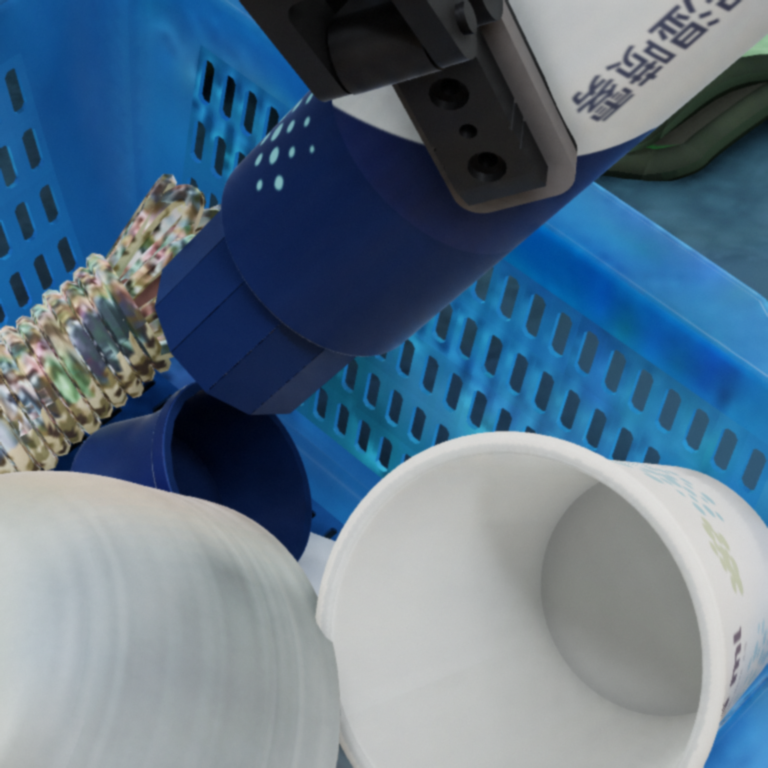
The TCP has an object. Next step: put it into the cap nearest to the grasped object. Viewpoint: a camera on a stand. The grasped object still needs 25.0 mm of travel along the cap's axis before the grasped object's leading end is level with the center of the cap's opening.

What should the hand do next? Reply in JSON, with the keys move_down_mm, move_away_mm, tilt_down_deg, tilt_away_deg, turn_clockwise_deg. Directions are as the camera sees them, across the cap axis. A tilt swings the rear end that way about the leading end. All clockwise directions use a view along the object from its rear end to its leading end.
{"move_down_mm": 29.0, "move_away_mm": 10.4, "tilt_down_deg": 12, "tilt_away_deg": 7, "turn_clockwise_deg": 0}
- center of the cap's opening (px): (240, 477)
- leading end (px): (239, 331)
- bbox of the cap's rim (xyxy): [171, 387, 305, 568]
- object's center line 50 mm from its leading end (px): (377, 200)
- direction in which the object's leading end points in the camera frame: [-0.59, 0.49, 0.64]
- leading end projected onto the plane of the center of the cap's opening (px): (157, 372)
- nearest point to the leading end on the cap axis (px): (323, 441)
